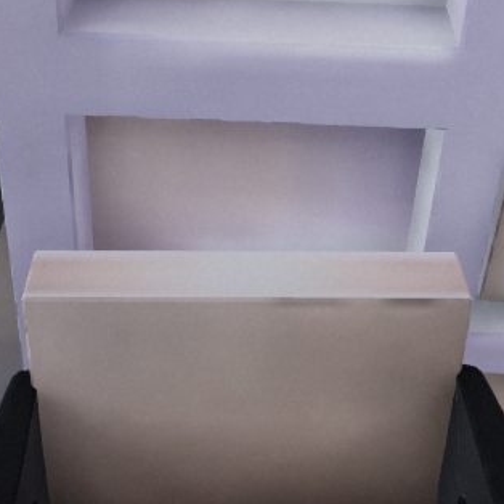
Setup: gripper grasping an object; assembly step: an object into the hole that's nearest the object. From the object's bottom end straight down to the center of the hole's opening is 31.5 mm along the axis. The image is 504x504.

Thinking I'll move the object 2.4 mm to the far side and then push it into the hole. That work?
No. Swing the object's tail end 2° left and 4° to the far side, pivoting on its leading end. Then make that move, and push it straight in.
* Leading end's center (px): [244, 364]
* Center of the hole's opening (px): [251, 231]
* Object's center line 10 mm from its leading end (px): [245, 418]
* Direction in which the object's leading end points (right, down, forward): [-0.02, -0.51, 0.86]
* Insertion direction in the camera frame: [0.02, -0.58, 0.82]
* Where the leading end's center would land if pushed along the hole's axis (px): [248, 219]
